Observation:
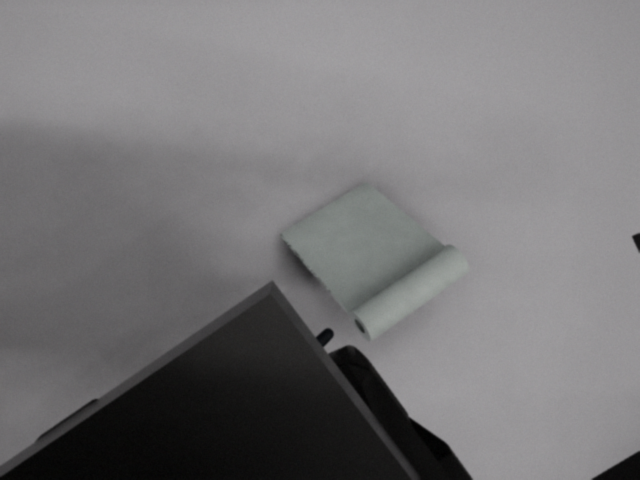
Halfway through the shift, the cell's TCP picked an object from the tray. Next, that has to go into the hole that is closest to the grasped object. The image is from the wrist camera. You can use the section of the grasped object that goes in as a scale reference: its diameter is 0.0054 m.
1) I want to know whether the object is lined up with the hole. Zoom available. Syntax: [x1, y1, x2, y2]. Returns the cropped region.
[310, 260, 410, 360]
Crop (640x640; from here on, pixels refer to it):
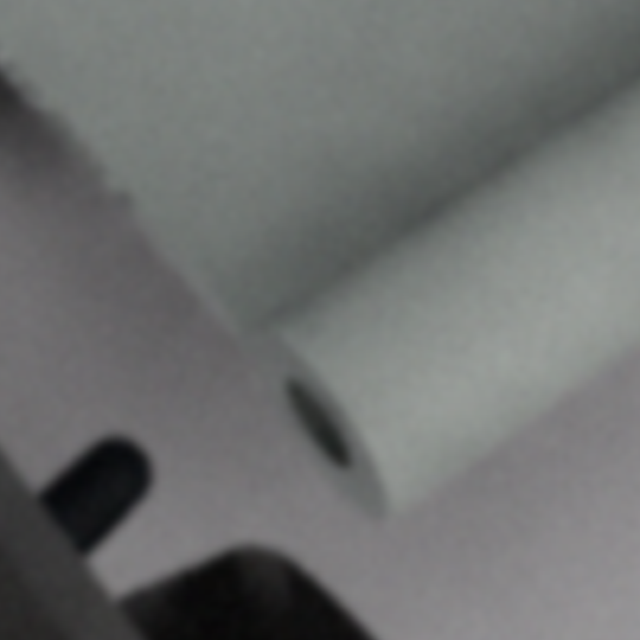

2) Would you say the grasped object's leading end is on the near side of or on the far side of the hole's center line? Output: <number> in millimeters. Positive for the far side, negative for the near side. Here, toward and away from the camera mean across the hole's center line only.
-5

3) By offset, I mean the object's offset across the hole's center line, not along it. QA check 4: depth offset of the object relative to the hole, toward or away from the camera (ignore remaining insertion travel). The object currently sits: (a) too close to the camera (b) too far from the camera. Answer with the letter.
a

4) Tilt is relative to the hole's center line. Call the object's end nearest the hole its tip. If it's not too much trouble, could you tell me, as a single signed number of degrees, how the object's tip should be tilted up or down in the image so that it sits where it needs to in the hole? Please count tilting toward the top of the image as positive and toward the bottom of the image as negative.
-9°

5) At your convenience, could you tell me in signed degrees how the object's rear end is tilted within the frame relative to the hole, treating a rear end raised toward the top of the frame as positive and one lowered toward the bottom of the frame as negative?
-9°

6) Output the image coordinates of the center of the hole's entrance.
(317, 423)

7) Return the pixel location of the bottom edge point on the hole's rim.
(347, 468)

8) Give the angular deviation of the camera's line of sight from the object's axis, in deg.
80°

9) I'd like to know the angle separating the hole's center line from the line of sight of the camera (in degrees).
76°

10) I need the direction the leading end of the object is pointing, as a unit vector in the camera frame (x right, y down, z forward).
[0.72, -0.64, 0.27]

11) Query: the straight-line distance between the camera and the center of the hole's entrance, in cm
19.6 cm

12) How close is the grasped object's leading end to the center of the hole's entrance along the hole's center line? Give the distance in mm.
10 mm

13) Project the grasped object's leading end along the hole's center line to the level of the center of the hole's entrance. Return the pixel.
(290, 347)
